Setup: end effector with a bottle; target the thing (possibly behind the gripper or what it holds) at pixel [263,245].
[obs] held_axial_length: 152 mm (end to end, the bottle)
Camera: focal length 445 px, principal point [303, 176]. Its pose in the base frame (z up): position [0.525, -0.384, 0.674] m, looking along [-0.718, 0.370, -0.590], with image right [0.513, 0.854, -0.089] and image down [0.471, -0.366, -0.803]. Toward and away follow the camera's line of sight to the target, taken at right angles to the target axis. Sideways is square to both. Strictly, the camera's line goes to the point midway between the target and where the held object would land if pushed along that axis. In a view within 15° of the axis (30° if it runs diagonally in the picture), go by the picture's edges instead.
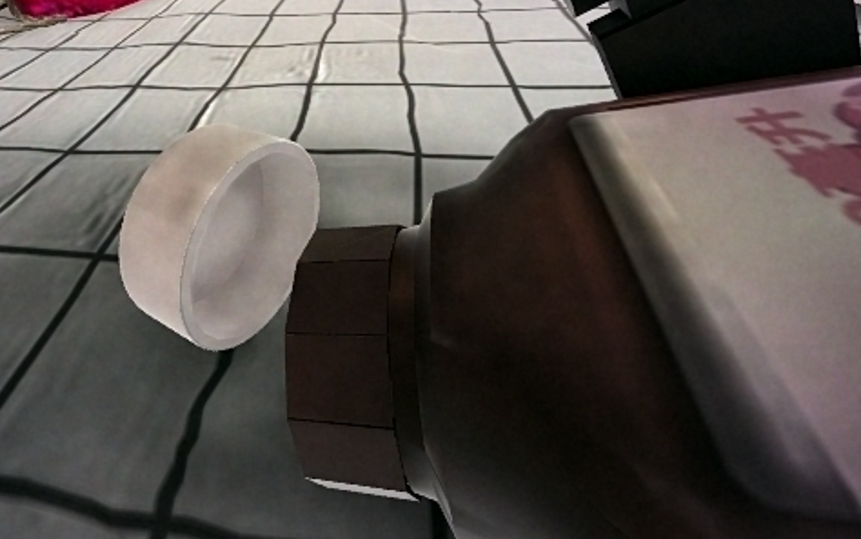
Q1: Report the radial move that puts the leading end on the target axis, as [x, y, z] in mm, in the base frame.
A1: [-4.6, 9.6, 0.1]
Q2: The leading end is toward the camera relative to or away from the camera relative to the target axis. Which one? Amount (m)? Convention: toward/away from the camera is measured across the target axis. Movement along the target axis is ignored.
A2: Toward, 0.0056 m
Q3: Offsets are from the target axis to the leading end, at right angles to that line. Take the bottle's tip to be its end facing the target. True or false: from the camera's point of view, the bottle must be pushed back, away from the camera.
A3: True
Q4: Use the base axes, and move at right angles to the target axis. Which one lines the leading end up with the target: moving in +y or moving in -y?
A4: +y
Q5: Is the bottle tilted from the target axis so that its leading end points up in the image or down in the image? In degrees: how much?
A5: Down, 23 degrees
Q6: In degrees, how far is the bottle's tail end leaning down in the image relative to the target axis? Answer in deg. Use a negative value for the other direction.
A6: -23
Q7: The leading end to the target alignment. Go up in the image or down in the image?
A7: Up
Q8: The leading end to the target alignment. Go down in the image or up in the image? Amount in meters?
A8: Up, 0.0091 m
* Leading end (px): [330, 345]
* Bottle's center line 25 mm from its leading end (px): [536, 352]
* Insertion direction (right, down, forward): [-0.83, -0.26, 0.49]
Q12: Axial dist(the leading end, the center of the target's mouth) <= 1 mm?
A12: No
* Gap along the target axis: 0.0196 m
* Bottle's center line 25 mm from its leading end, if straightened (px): [530, 449]
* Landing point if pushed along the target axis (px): [222, 289]
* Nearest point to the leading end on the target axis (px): [366, 289]
